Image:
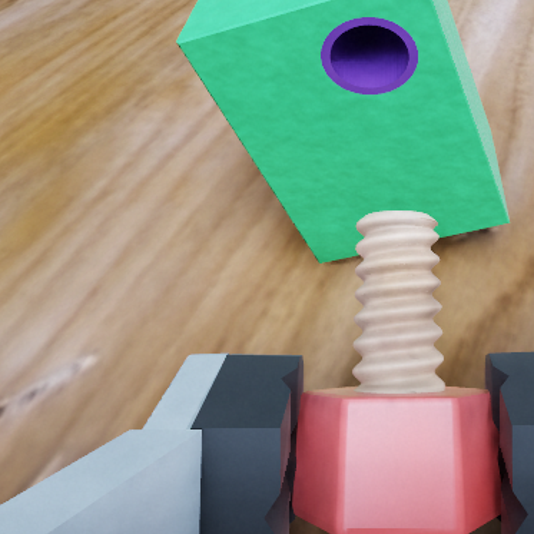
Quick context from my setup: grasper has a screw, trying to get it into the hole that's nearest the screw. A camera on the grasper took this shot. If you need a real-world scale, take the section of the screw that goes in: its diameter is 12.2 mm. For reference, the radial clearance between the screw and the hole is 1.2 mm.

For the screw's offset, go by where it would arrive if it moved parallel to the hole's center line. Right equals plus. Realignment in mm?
-5.0 mm
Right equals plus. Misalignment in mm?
5.0 mm
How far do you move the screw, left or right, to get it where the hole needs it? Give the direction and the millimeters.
5.0 mm left
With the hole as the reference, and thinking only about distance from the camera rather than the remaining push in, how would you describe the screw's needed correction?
Closer to the camera
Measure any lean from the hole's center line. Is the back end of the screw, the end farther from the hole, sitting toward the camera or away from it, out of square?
Away from it
